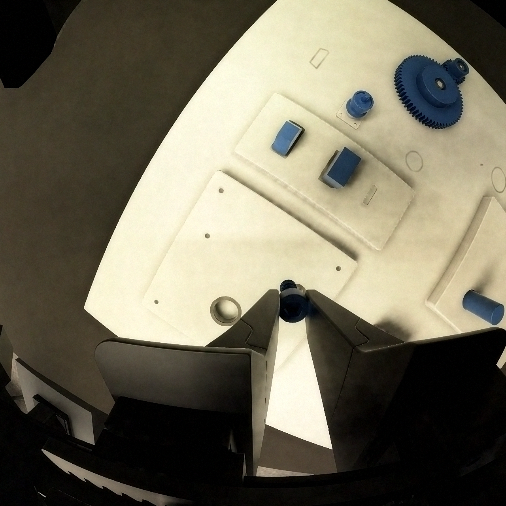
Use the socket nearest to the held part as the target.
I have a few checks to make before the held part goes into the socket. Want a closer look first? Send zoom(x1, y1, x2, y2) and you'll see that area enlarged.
zoom(220, 230, 320, 330)
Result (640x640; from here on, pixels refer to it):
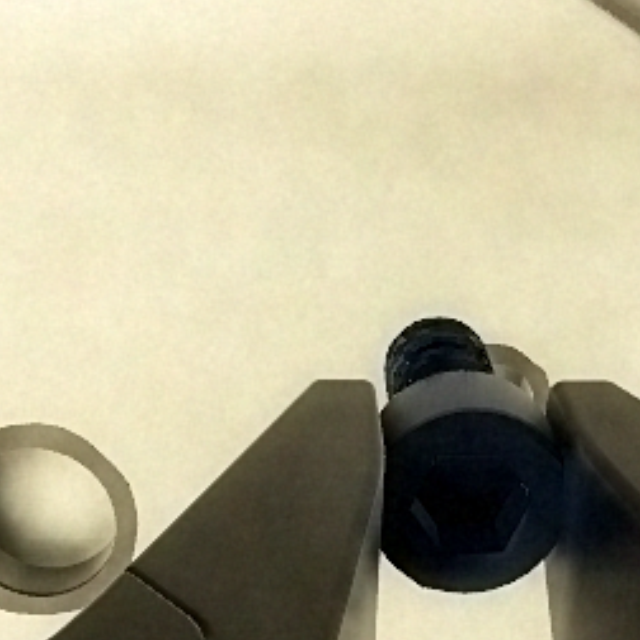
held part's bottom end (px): (435, 364)
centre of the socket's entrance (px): (490, 404)
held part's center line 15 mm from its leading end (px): (452, 431)
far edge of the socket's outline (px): (501, 443)
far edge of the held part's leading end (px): (449, 411)
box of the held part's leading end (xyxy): [383, 314, 487, 412]
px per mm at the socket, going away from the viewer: 9.2
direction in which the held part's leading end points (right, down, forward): [0.05, -0.19, 0.98]
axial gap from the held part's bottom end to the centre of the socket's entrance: 36.7 mm
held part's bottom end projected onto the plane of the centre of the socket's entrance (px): (410, 259)
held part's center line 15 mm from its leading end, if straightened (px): (450, 425)

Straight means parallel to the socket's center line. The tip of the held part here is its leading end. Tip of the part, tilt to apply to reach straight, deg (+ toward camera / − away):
-1.8°

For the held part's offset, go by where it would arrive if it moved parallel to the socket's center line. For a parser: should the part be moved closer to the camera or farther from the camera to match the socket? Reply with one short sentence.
It should be moved farther from the camera.

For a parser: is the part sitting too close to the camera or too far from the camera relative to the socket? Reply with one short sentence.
It is too close to the camera.

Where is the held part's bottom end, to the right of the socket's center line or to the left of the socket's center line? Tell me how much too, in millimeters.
3.7 mm left

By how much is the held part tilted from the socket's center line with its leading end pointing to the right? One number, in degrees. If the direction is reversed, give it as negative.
-0.1
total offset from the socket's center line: 17.5 mm
